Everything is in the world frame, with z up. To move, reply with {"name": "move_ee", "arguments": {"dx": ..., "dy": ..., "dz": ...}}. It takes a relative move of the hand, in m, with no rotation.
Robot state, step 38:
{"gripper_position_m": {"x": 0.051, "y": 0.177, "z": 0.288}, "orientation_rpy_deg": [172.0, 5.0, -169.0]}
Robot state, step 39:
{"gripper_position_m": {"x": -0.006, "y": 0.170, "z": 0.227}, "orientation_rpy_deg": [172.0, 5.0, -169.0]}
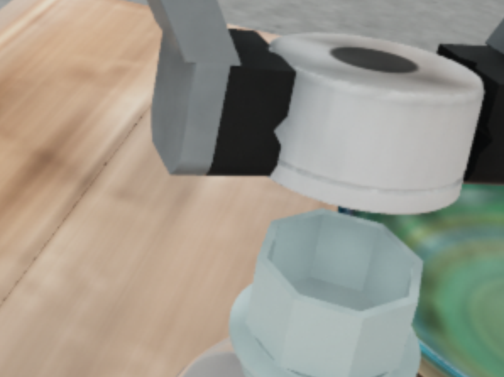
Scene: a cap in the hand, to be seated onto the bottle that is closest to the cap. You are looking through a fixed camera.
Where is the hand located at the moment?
{"x": -0.006, "y": 0.170, "z": 0.227}
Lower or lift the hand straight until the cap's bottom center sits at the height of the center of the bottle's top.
{"name": "move_ee", "arguments": {"dx": 0.000, "dy": 0.000, "dz": -0.015}}
